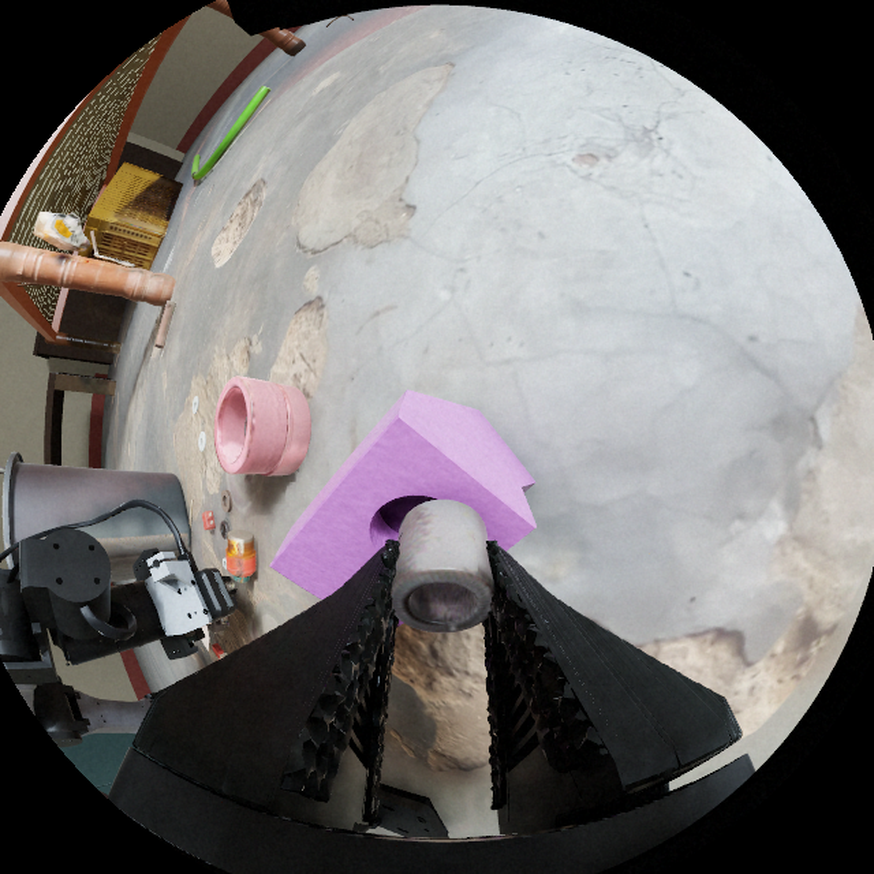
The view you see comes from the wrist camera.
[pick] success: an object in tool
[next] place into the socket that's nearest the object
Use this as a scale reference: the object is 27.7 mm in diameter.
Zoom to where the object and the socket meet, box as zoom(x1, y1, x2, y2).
zoom(320, 350, 610, 640)
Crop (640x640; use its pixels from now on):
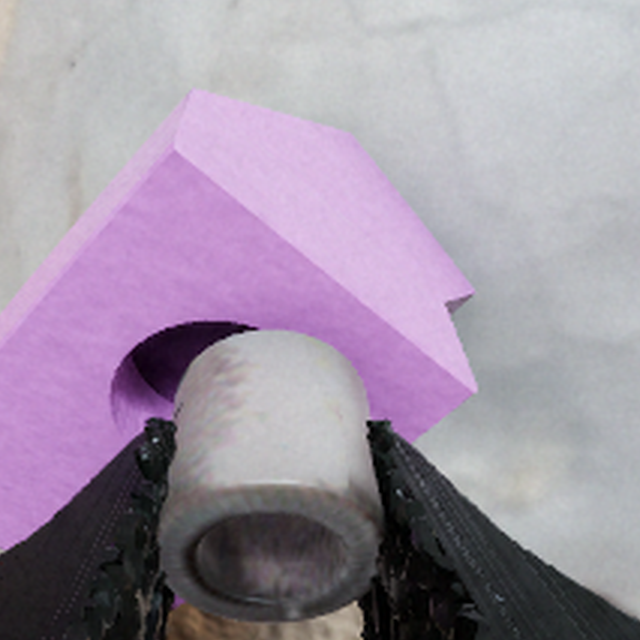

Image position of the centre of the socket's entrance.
[216, 410]

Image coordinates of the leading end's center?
[270, 405]

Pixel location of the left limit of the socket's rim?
[109, 403]

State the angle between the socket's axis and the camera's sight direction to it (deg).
40°

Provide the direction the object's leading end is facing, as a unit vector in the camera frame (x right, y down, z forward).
[0.01, -0.40, 0.92]

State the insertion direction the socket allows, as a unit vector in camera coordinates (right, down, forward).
[0.01, -0.38, 0.92]

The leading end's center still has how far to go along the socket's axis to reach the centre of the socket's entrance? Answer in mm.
1.1 mm

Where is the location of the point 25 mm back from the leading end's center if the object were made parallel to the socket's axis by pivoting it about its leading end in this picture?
[271, 534]

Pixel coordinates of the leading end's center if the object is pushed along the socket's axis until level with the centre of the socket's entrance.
[270, 400]

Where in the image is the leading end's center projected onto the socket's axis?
[216, 415]

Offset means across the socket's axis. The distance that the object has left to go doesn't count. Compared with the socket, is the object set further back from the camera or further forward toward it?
Further forward

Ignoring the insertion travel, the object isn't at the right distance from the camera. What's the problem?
It's too close to the camera.
